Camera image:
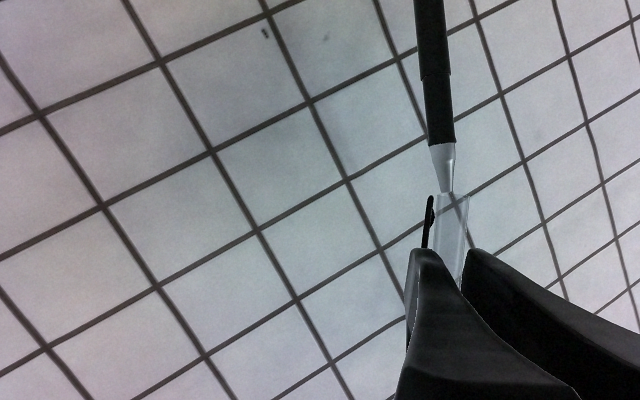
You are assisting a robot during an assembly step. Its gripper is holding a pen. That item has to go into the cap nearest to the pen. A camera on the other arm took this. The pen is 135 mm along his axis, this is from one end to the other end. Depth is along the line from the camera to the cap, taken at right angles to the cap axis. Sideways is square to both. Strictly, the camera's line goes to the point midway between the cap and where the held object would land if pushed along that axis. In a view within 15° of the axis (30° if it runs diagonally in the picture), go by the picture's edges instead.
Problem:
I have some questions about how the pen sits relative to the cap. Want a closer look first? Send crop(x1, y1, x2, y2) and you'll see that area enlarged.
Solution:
crop(360, 80, 500, 220)
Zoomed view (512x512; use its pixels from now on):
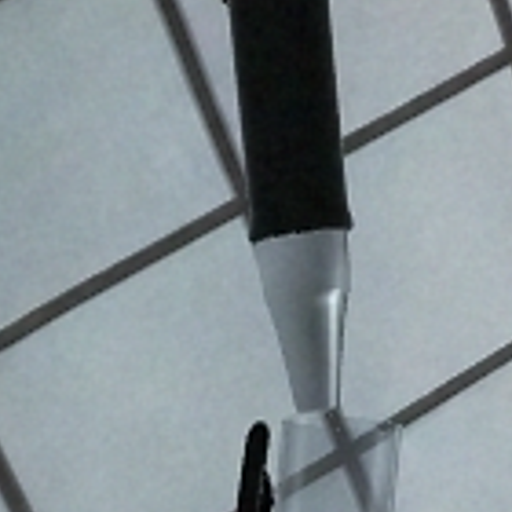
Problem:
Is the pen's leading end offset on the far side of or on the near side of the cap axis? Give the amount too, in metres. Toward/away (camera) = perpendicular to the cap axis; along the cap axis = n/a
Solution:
Unclear from this view: somewhere between 0.0050 m to the near side and 0.0070 m to the far side. I'd look again from closer, or from another side.
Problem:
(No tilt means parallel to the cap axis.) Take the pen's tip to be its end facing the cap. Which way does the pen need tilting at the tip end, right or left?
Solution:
Left
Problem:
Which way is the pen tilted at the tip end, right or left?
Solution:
Right
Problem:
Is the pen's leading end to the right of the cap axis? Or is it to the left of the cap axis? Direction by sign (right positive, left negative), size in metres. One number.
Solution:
-0.0019
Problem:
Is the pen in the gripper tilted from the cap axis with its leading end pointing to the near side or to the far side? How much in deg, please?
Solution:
near side, 5 deg
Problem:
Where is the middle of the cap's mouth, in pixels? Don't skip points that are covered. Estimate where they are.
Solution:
[341, 422]
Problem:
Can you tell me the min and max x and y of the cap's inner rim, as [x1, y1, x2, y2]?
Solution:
[286, 415, 398, 429]
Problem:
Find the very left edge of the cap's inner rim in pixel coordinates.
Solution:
[285, 418]
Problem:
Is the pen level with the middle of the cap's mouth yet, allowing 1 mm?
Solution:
yes
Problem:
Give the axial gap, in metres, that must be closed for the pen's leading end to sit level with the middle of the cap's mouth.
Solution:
0.0006 m
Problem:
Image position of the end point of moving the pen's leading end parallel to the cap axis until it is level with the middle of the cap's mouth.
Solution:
[317, 419]
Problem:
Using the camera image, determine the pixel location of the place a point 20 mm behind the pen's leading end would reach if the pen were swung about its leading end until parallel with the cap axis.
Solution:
[339, 177]
